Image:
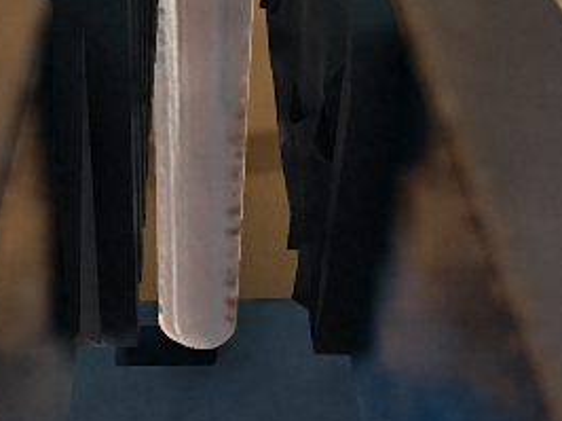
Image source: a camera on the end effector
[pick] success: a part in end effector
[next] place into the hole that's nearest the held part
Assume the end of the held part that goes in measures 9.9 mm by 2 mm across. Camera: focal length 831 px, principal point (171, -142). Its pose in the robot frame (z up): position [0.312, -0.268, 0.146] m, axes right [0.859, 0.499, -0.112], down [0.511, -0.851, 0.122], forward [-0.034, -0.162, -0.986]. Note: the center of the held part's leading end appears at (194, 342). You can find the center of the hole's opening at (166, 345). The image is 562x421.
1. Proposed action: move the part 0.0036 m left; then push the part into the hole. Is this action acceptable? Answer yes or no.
No. Swing the part's back end 7 deg left, pivoting on its leading end. Turn it 8 deg counterclockwise, as seen from its back end. Then make that move, and push it straight in.

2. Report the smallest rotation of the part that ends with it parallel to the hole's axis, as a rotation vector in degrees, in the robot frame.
[2, -2, 7]

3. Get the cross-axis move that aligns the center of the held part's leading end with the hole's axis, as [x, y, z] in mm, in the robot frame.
[-3.0, -2.2, 0.1]

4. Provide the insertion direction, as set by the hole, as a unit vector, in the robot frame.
[0.55, -0.76, -0.35]

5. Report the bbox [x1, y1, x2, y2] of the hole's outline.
[113, 324, 217, 366]

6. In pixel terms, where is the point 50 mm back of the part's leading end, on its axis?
(199, 34)

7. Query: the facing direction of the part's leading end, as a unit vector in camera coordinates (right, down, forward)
[0.00, 0.89, 0.45]

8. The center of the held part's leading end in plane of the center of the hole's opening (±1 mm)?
yes

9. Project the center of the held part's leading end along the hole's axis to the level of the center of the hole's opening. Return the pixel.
(194, 343)
